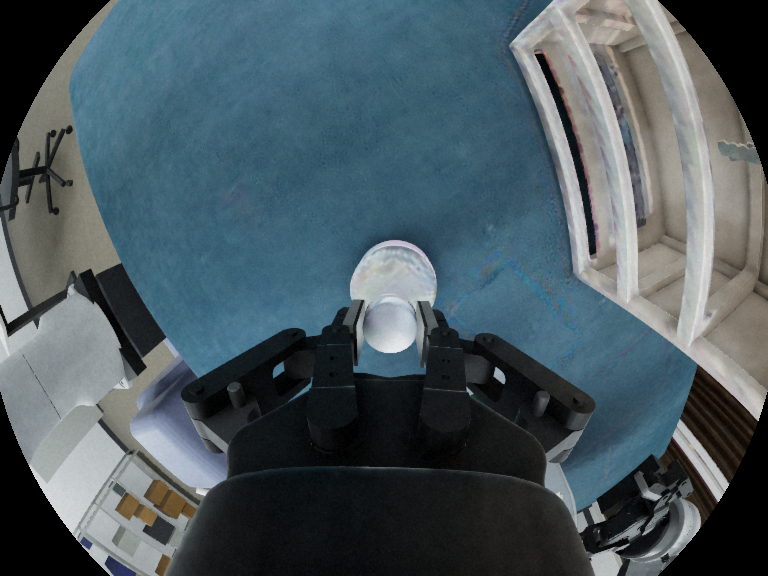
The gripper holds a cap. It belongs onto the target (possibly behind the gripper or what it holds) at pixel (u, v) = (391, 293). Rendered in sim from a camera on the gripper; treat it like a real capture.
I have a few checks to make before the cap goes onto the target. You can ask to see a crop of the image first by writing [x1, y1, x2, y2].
[300, 210, 470, 380]
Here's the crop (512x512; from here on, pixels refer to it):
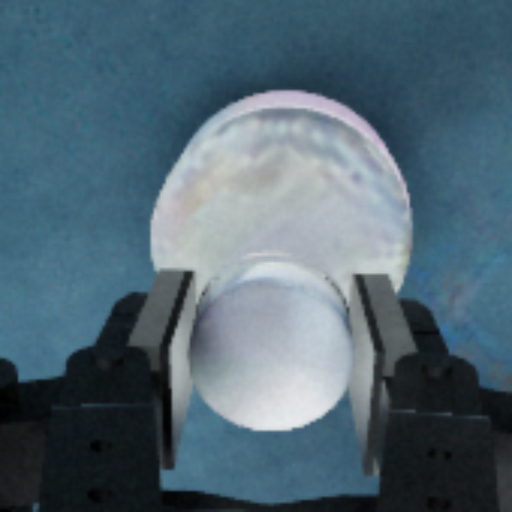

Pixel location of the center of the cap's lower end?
(272, 320)

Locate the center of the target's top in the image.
(276, 251)

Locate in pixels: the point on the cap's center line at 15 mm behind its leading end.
(271, 351)

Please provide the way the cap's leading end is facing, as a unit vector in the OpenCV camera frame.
[0.04, -0.28, 0.96]

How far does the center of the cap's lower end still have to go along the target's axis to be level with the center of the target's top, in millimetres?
26 mm

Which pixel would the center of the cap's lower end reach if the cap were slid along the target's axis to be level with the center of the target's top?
(274, 268)

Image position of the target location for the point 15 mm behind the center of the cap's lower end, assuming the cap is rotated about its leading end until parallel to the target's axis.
(271, 358)

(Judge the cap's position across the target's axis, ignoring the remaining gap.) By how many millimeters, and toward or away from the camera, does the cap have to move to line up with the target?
4 mm toward the camera.

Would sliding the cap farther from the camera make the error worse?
Yes

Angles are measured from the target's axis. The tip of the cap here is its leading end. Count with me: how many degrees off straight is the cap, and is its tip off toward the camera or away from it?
4.9 degrees, away from the camera.

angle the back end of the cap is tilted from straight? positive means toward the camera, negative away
+4.9°
